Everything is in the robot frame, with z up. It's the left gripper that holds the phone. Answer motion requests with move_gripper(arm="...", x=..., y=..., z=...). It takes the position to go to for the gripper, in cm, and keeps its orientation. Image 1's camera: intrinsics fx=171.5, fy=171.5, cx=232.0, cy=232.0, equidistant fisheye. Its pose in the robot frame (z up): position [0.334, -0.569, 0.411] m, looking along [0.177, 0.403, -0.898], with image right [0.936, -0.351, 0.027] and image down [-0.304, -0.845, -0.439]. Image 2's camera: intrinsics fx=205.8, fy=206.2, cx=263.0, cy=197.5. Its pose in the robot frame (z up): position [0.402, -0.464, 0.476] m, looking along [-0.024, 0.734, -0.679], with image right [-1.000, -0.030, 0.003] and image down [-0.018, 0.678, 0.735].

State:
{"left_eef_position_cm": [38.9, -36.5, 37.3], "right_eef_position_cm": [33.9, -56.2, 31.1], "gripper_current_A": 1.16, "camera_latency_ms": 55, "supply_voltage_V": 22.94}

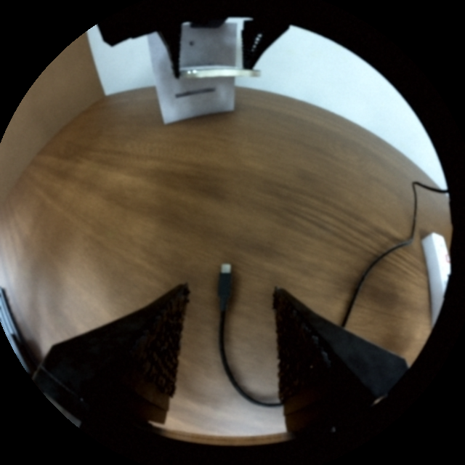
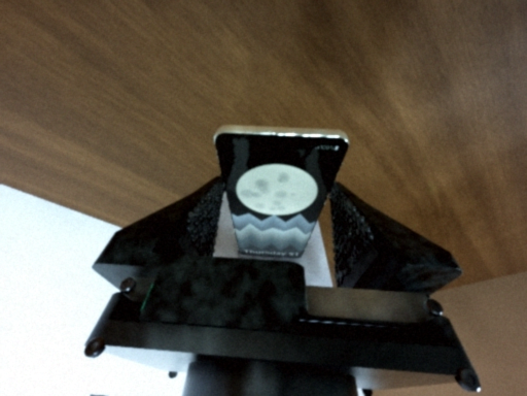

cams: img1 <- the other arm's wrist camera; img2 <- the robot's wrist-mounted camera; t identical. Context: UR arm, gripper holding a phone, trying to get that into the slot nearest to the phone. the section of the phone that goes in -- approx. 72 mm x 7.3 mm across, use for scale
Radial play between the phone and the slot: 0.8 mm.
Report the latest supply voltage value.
22.94 V
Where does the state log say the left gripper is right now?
[38.9, -36.5, 37.3]
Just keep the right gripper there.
move_gripper(arm="right", x=33.9, y=-56.2, z=31.1)
